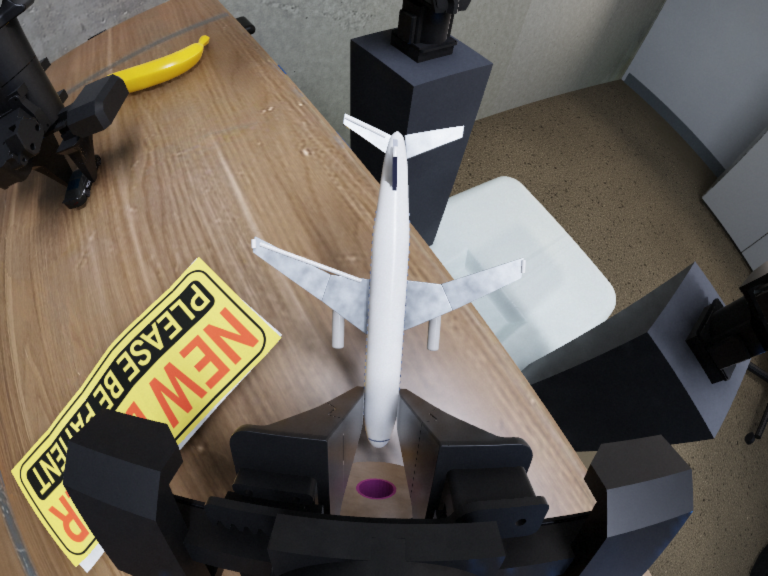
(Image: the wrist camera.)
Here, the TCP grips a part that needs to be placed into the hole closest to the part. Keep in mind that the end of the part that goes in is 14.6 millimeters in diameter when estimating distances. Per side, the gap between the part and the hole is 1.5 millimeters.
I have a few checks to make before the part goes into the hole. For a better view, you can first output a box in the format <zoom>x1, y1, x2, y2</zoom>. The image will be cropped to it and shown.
<zoom>270, 380, 450, 560</zoom>
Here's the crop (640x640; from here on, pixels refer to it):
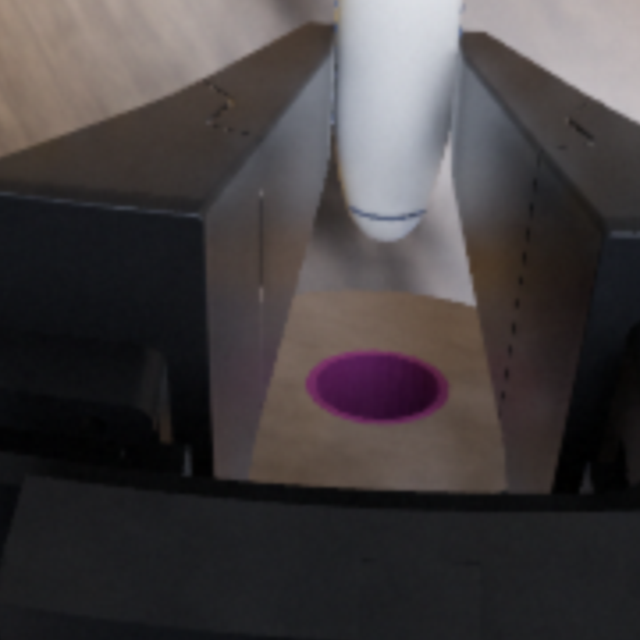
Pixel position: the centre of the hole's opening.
[377, 385]
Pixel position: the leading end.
[384, 239]
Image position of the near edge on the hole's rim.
[375, 419]
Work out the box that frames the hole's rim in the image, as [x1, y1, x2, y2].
[315, 354, 439, 419]
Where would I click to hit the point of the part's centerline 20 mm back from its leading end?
[390, 105]
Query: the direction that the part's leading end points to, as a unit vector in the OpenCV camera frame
[-0.05, 0.99, 0.09]
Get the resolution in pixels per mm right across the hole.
7.1
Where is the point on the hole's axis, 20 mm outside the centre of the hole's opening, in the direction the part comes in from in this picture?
[385, 266]
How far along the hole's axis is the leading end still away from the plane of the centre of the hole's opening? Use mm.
25.8 mm
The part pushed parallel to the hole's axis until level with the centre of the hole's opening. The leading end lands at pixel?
[374, 396]
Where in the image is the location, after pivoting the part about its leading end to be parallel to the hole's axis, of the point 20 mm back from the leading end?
[392, 102]
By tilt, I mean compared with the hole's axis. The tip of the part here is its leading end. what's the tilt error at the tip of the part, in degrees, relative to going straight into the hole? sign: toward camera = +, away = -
-3.4°
